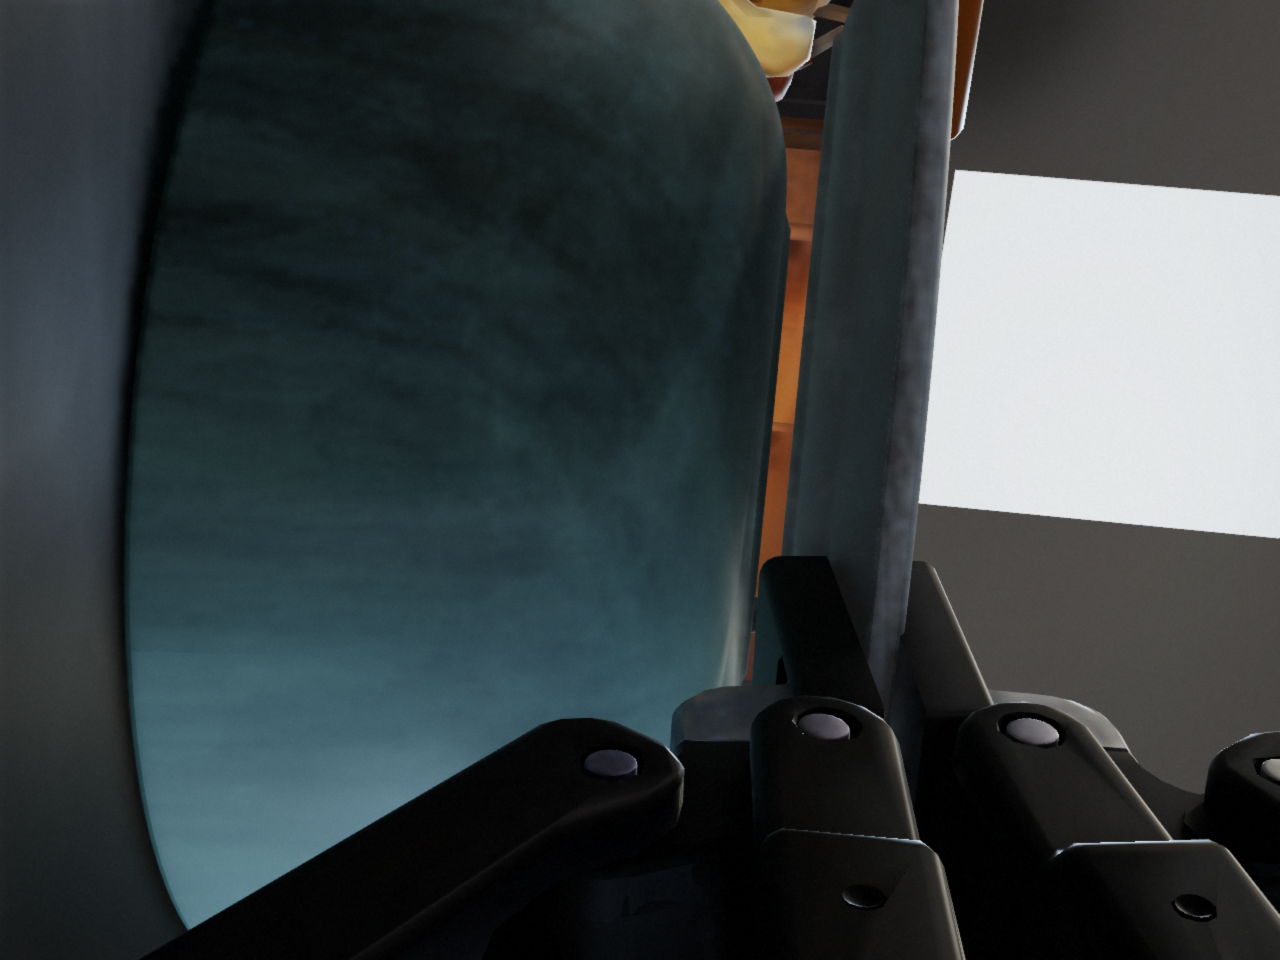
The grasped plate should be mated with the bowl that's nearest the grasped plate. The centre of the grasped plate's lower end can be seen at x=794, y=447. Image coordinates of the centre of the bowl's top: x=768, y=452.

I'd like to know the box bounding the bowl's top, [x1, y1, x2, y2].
[745, 211, 792, 690]
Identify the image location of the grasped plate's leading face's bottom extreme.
x=754, y=852
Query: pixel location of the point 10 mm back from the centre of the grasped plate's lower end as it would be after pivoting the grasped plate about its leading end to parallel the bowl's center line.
x=856, y=453
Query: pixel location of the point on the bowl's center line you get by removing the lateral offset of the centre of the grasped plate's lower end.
x=793, y=454
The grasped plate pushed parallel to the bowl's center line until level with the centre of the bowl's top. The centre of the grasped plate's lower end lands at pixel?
x=769, y=445
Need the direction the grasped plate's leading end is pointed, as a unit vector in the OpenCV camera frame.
[-0.99, -0.10, 0.10]
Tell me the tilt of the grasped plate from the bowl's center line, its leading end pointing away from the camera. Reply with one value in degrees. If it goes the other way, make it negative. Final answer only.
1
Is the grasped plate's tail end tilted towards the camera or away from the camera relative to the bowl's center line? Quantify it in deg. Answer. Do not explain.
Towards, 1°
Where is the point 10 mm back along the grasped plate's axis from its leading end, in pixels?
x=856, y=453
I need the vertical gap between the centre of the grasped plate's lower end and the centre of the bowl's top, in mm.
4.0 mm
